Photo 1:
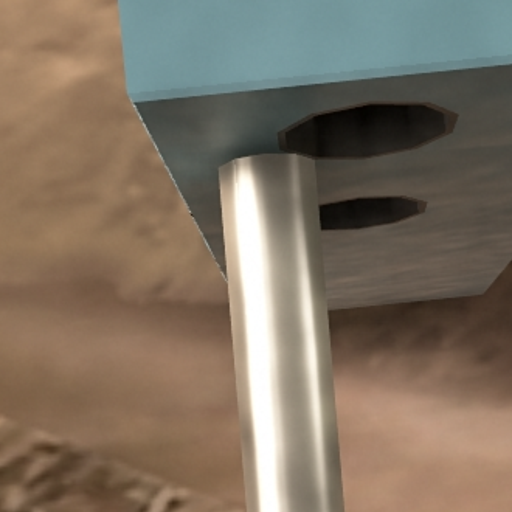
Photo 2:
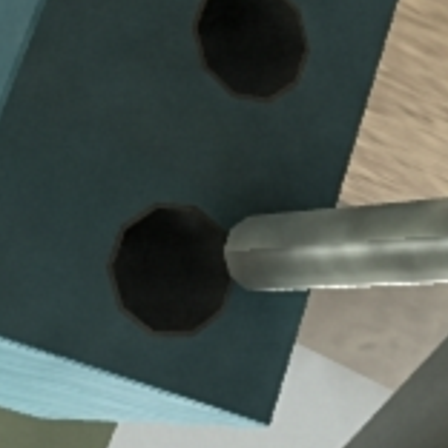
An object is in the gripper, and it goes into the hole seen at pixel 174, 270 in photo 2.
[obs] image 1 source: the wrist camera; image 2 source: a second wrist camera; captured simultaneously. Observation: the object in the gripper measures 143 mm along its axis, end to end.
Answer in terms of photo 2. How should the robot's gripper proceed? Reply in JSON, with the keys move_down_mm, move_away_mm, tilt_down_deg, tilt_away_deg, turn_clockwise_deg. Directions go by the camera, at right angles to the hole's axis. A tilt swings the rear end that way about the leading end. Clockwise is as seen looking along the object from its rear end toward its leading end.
{"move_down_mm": 1.2, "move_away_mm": -10.3, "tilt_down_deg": 0, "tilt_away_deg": -1, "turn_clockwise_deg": 0}
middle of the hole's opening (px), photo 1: (367, 132)
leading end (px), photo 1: (267, 168)
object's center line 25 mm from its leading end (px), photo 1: (290, 445)
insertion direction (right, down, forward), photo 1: [-0.10, -0.99, 0.04]
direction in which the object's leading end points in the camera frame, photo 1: [-0.08, -1.00, 0.04]
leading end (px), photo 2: (257, 253)
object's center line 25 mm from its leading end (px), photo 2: (401, 243)
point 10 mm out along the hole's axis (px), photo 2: (226, 266)
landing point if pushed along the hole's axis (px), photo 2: (254, 253)
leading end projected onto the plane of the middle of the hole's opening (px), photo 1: (266, 161)
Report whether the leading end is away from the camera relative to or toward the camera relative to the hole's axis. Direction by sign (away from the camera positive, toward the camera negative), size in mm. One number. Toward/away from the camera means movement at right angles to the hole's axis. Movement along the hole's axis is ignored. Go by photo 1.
5.2
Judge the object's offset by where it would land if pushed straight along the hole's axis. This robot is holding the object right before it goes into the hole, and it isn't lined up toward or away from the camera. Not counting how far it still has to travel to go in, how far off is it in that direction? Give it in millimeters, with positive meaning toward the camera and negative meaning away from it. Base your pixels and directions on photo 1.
-5.2 mm
